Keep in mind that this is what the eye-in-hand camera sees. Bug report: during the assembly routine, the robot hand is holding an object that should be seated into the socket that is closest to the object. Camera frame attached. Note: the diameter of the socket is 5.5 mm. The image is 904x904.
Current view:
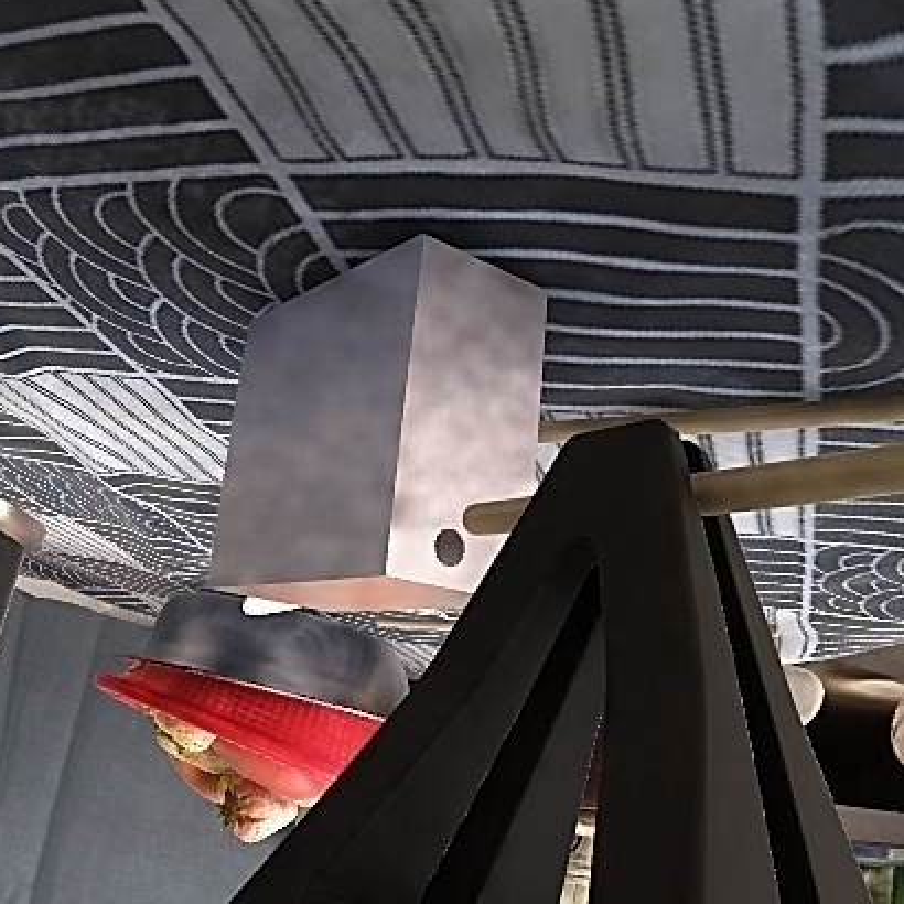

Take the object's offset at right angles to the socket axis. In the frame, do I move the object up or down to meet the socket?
down

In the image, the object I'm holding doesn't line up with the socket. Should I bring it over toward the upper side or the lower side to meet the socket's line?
lower

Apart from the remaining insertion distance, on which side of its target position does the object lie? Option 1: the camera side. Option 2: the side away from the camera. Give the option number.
1

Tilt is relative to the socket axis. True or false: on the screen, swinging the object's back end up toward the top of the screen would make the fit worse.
False

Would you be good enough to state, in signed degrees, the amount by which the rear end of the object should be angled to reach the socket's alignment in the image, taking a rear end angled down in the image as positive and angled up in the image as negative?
-2°

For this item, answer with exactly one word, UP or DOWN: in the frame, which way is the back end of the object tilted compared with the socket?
DOWN
